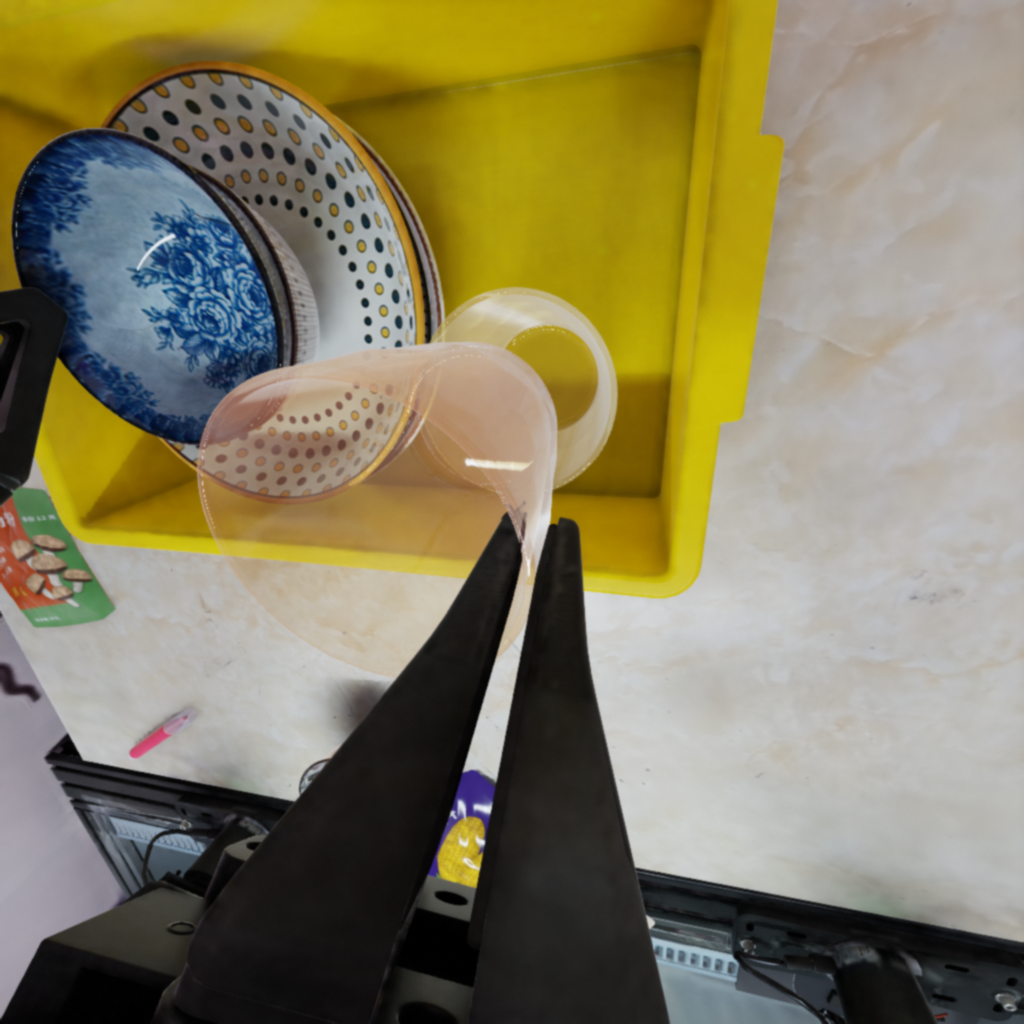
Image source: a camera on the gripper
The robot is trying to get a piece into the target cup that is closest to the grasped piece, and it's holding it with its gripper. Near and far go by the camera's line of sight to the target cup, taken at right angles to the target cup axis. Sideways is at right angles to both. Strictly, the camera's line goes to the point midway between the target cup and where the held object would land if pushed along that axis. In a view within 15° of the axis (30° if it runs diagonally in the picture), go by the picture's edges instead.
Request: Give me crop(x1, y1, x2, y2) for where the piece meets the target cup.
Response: crop(260, 190, 690, 620)
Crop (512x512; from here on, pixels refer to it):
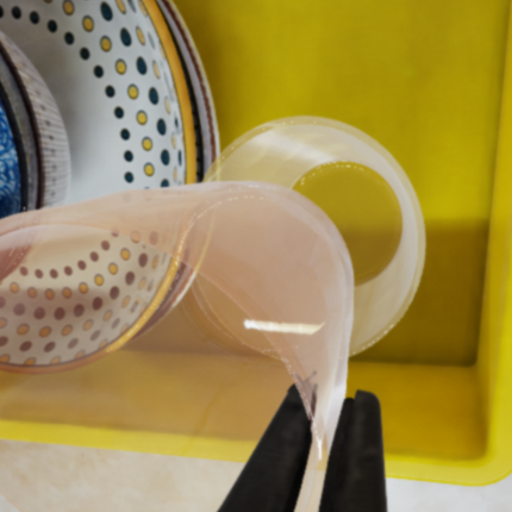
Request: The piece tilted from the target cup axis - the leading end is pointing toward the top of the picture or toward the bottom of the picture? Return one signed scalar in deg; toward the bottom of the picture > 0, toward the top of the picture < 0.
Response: -7
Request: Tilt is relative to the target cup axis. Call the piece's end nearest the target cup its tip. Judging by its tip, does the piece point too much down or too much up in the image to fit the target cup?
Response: up
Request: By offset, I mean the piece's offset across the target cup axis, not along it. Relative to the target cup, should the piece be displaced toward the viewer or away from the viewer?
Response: Toward the viewer
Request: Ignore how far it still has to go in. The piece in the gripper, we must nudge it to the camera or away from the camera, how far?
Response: To the camera, 12 mm.
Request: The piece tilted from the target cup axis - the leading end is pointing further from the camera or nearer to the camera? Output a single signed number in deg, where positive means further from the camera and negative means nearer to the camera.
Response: -6
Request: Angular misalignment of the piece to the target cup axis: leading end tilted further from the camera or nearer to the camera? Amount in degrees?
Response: Nearer, 6 degrees
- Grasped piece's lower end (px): [262, 278]
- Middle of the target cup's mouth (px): [301, 250]
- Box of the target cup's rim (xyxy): [196, 126, 418, 359]
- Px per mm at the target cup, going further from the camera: 2.8
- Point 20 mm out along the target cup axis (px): [286, 258]
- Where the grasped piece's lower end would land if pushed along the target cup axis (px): [274, 270]
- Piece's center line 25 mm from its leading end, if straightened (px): [236, 293]
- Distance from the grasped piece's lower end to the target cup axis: 0.012 m
